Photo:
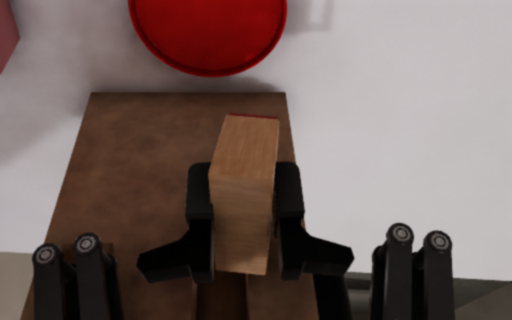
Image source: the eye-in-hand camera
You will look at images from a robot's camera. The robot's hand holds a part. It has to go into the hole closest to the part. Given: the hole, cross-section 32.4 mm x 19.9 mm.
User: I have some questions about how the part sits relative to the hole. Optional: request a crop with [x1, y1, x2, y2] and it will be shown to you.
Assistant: [160, 60, 420, 320]
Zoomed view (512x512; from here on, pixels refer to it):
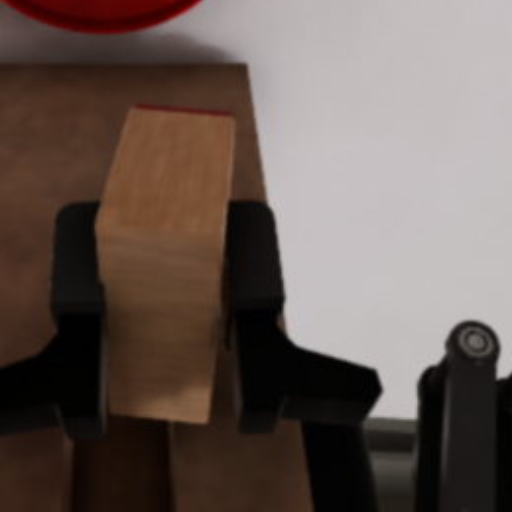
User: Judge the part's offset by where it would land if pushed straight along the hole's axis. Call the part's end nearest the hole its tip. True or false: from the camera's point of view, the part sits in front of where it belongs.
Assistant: False
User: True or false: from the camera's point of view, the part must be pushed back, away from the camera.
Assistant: False
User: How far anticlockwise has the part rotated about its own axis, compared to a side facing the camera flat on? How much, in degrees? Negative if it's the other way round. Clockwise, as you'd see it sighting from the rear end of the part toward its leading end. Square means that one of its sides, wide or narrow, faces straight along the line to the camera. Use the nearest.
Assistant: -6.9
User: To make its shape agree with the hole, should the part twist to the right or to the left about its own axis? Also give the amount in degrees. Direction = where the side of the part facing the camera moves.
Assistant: right, 9.8 deg
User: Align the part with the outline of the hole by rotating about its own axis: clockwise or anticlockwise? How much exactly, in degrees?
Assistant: anticlockwise, 9.8 deg
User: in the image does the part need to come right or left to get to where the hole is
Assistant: left
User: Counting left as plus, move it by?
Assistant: 9.2 mm
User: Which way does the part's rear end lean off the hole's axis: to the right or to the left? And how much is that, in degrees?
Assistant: left, 0.9 deg
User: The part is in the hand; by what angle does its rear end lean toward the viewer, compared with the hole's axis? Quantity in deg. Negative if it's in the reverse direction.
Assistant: -10.8
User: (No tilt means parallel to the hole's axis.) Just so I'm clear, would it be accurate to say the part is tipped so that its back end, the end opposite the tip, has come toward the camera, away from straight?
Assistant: No
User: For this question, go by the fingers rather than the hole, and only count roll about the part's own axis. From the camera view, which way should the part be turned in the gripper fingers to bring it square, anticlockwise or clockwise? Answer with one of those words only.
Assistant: anticlockwise
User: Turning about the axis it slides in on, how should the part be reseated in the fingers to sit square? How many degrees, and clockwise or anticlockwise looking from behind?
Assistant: 9.3 degrees anticlockwise
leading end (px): [169, 351]
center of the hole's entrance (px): [119, 434]
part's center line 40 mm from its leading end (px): [171, 185]
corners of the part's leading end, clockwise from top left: [137, 287], [221, 295], [208, 426], [108, 415]
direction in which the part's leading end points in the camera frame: [-0.02, 0.75, 0.66]
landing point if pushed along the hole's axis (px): [168, 373]
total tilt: 10.9 deg
